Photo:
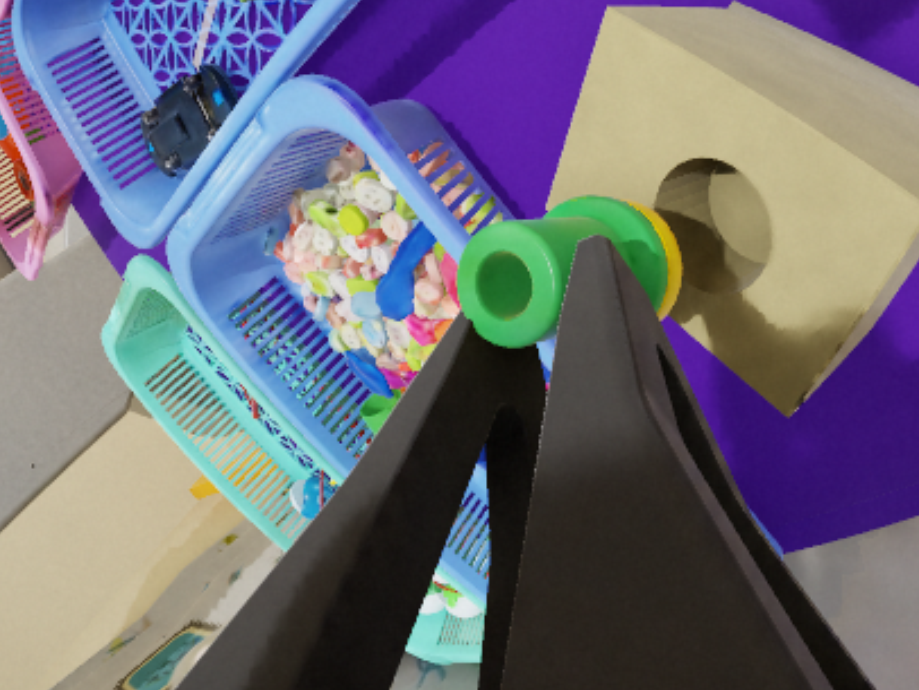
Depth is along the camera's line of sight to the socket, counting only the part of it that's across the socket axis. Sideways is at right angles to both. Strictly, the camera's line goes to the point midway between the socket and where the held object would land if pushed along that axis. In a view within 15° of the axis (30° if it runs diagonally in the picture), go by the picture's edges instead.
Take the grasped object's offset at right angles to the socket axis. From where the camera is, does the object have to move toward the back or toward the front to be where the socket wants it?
front
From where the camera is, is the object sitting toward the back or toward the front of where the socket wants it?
back
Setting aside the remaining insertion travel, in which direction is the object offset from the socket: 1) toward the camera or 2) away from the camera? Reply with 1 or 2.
2
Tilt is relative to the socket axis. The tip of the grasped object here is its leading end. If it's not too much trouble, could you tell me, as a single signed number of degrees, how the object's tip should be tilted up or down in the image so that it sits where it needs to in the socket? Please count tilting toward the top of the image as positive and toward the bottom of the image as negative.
+6°
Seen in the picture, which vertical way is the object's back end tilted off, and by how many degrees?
Up, 6°
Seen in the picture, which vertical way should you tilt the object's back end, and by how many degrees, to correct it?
Down, 6°
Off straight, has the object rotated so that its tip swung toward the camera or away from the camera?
Away from the camera
